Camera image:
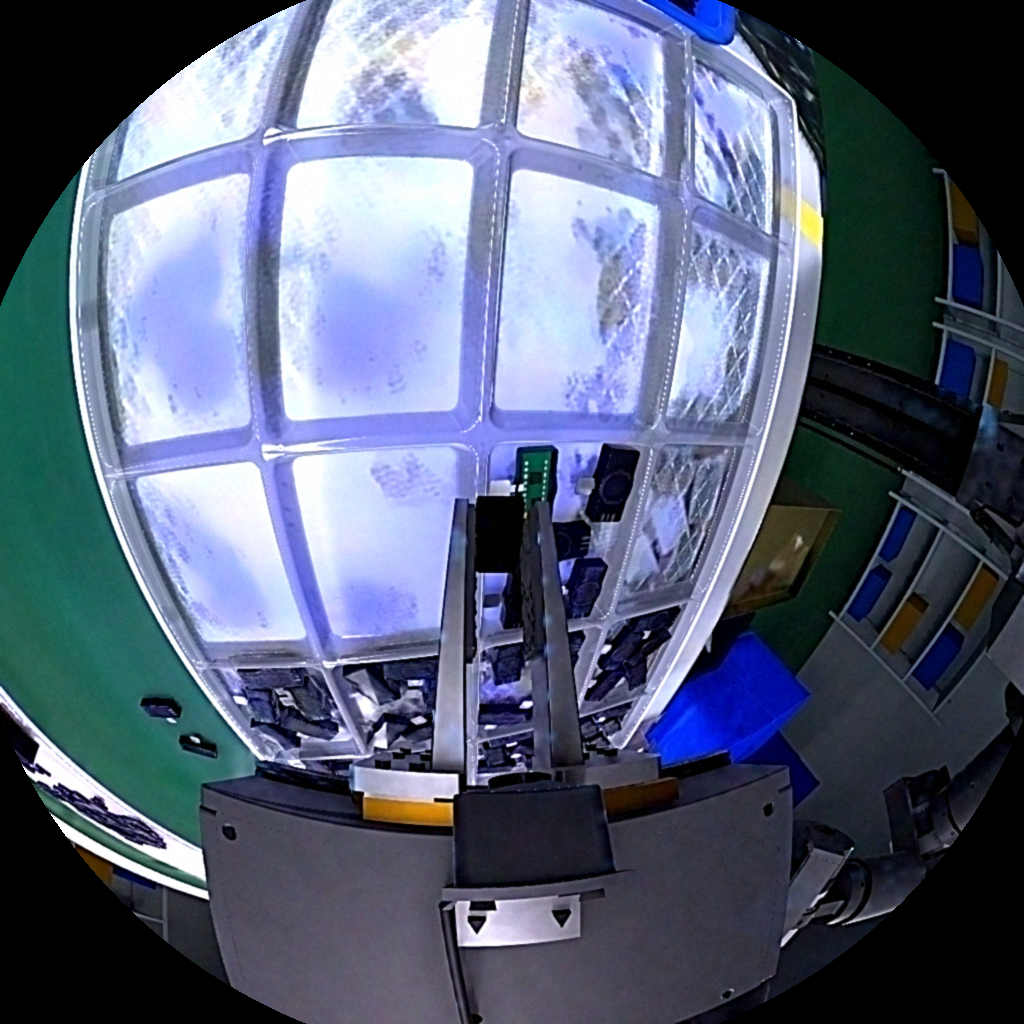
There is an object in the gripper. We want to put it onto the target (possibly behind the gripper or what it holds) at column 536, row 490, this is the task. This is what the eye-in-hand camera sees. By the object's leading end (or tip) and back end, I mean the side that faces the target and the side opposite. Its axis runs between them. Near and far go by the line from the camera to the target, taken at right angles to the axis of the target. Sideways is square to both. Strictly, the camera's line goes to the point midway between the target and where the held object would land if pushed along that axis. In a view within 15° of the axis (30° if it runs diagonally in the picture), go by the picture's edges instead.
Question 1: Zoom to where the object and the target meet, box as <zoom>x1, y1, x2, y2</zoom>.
<zoom>360, 400, 580, 620</zoom>
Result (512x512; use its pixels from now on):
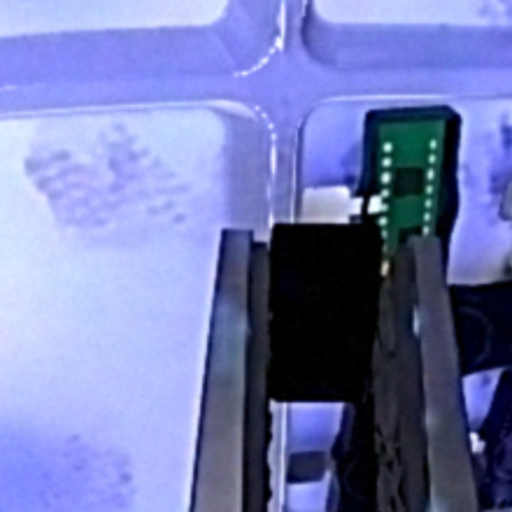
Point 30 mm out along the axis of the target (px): (487, 306)
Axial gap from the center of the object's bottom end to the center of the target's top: 17.1 mm
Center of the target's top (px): (411, 210)
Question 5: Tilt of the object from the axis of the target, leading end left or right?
Right
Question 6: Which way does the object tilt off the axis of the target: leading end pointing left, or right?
Right
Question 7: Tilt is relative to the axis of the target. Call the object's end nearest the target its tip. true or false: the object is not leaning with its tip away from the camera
true
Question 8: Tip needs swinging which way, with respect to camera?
Away from the camera.
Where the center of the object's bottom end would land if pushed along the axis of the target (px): (293, 258)
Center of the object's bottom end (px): (321, 315)
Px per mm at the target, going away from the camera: 5.1
